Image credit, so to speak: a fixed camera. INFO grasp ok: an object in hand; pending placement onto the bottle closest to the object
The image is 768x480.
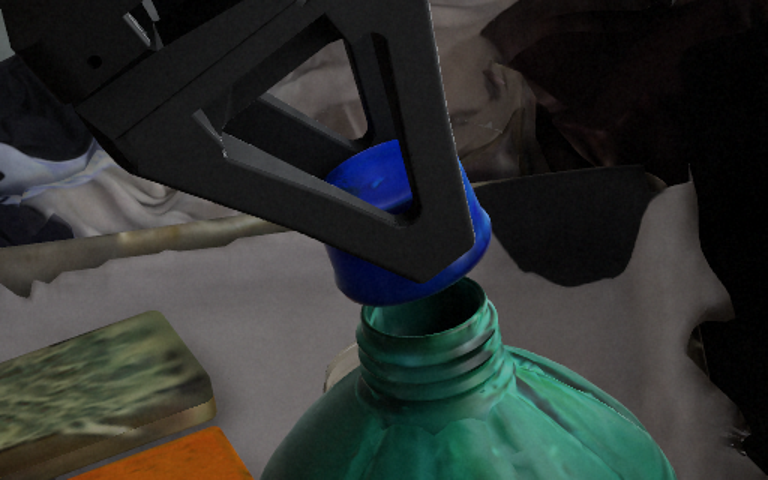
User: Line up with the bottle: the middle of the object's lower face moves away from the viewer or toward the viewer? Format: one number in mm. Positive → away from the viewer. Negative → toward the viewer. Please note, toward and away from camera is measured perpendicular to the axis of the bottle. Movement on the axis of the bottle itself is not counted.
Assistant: -0.4
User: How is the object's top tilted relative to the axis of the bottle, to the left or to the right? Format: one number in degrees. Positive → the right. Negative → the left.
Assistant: -12.0
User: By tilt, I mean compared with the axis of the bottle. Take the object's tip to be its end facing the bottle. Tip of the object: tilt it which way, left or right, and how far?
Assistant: 12.0° to the left
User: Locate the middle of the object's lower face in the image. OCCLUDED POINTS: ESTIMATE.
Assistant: x=415, y=257
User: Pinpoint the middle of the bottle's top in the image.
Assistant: x=423, y=304
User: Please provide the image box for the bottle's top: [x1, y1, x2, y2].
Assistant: [359, 270, 487, 339]
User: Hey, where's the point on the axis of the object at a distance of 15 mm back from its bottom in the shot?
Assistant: x=390, y=199
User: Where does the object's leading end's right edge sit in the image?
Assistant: x=493, y=229
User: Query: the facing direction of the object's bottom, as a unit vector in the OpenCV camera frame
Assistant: [0.35, 0.80, 0.49]
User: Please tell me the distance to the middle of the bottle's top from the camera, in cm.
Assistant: 46.8 cm
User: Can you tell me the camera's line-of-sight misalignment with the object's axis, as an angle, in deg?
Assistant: 59.9
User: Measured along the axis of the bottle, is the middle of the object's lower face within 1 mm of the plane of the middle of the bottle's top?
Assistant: no
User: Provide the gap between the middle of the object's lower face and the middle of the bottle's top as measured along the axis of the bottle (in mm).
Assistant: 11.5
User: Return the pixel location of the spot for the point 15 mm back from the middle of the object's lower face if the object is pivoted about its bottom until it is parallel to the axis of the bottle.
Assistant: x=405, y=194
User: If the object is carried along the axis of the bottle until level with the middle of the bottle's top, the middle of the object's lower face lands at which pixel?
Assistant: x=422, y=303
